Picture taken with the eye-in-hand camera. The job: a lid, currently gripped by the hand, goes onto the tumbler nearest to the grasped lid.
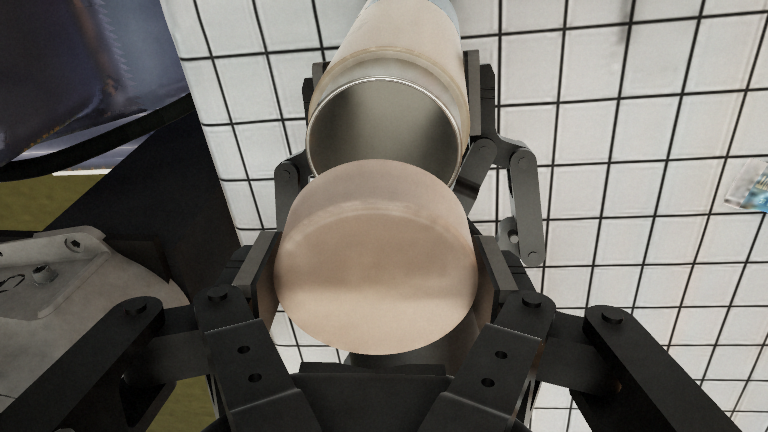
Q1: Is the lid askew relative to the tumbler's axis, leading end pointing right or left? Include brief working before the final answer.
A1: Leading end at (377, 238)
20 mm back along its center line: (376, 276)
If it were straight, that would be at (370, 276)
The difference has a component of 5.5 px right
At about 3.14 px/mm, that's 5.5 / 3.14 = 1.8 mm
Its tail end leans asin(1.8 / 20) = 5° that way, so its leading end points left
=> Left

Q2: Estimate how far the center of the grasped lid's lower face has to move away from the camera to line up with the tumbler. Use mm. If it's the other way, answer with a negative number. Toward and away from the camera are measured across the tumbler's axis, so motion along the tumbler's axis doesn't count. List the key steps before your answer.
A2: Leading end at (377, 238), tumbler at (382, 153)
Gap along the axis ≈ 18.9 mm
Pushed straight on, it lands at (382, 209)
Its miss has a component of 54.6 px away from the camera
Scale that way ≈ 2.33 px/mm
Offset = 54.6 / 2.33 = 23.4 mm
=> -23.4
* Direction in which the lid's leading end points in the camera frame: [0.01, -0.57, 0.82]
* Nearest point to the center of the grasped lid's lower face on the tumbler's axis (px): (377, 180)
